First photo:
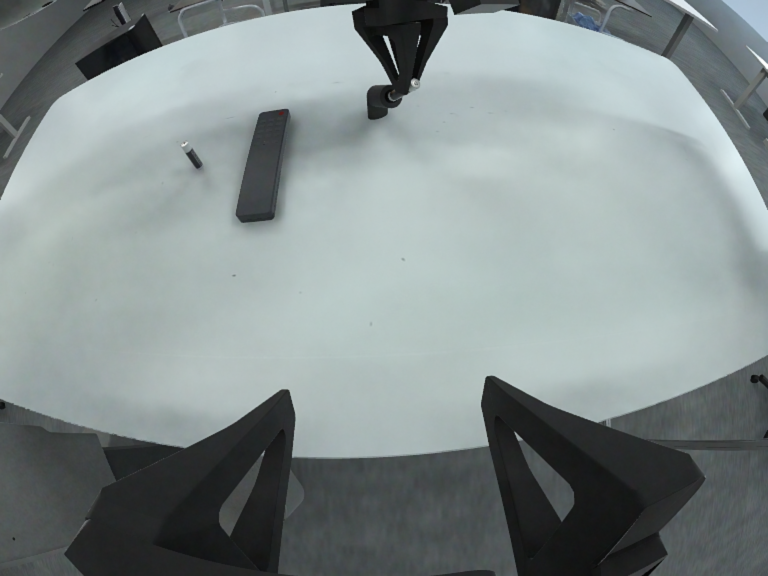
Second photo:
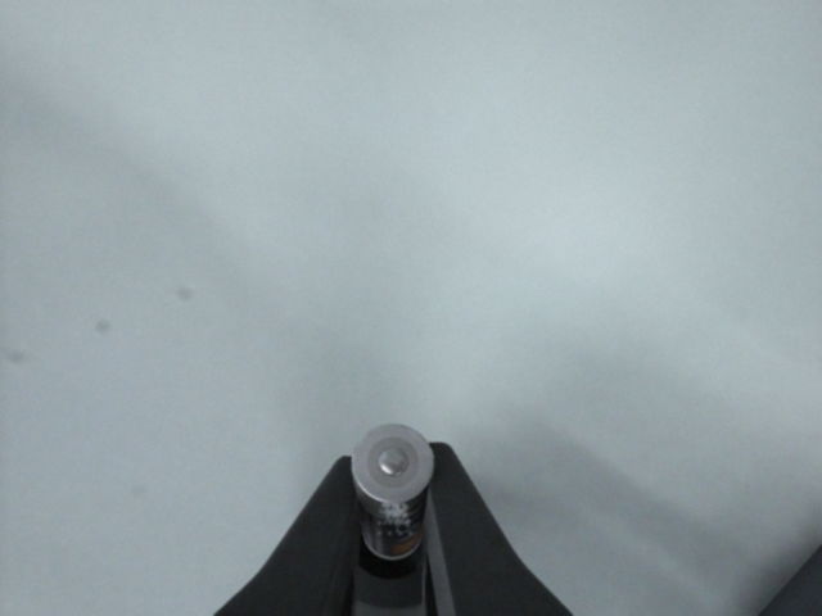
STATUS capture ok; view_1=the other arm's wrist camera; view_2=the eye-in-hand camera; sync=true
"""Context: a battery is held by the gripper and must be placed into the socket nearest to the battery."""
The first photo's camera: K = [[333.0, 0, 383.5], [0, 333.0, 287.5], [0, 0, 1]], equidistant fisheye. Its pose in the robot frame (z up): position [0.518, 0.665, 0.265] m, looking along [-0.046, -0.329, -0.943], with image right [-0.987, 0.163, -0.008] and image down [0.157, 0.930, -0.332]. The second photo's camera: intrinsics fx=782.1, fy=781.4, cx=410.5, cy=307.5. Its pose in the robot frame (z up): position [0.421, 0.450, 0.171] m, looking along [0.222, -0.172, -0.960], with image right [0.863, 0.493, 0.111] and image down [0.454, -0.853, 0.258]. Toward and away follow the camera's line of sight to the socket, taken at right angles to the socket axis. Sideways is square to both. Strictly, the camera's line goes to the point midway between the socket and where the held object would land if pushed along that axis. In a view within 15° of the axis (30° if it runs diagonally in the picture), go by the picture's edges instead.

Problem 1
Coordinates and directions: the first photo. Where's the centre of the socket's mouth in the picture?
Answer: (391, 96)
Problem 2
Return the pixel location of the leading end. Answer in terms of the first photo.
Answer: (392, 96)
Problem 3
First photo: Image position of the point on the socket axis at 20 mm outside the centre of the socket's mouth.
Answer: (400, 96)
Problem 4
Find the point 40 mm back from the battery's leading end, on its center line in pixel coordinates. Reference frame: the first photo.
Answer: (413, 84)
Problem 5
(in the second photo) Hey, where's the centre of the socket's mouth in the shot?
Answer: (388, 537)
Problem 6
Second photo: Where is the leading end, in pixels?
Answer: (392, 529)
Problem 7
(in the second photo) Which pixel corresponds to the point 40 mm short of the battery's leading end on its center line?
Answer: (392, 469)
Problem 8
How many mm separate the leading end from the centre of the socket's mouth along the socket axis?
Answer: 2.7 mm
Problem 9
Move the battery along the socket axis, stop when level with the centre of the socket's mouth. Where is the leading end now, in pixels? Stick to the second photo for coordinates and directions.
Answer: (389, 536)
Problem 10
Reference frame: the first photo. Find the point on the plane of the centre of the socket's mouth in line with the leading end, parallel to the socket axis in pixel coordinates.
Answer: (391, 96)
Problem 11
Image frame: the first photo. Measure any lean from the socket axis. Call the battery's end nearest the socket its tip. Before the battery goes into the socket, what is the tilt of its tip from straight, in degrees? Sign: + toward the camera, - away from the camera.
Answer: +5°
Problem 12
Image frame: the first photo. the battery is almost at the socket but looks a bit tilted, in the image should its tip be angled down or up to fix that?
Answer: its tip should be angled up.
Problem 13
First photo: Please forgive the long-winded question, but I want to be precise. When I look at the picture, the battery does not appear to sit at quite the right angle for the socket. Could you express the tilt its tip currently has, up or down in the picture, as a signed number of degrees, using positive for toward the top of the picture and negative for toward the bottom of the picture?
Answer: -19°
